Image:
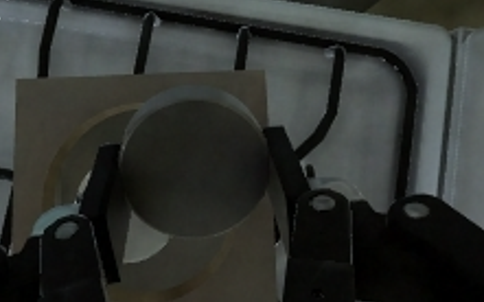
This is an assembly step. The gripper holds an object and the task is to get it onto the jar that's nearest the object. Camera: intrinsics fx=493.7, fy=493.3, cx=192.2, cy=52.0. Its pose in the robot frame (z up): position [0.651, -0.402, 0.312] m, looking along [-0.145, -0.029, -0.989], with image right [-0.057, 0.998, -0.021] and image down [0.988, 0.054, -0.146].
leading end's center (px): (193, 152)
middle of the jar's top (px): (126, 208)
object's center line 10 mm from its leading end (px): (194, 166)
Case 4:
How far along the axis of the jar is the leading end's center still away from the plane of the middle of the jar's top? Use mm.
Can't tell exactly when looking along the axis: roughly 18 to 38 mm. A side view would settle it.
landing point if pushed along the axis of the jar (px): (194, 148)
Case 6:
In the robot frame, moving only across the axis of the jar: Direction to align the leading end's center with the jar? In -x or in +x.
+x
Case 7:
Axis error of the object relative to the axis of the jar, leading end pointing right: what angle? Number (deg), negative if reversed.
-2.9
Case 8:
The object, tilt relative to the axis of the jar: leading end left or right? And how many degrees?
left, 2.9°
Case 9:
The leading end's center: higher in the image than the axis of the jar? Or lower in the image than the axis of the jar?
higher
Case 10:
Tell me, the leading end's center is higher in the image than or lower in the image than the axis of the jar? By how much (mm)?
higher, 22.4 mm
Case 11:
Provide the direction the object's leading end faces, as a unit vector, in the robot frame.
[-0.33, -0.07, -0.94]
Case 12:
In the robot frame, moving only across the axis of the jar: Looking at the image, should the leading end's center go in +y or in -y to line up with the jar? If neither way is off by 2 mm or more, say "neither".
-y
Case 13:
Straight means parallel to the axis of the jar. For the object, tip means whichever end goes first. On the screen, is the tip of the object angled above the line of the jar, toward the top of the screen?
Yes
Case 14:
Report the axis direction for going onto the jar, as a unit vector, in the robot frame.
[0.00, 0.00, -1.00]
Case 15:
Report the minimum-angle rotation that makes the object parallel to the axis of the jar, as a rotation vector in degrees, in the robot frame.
[4, -20, 0]
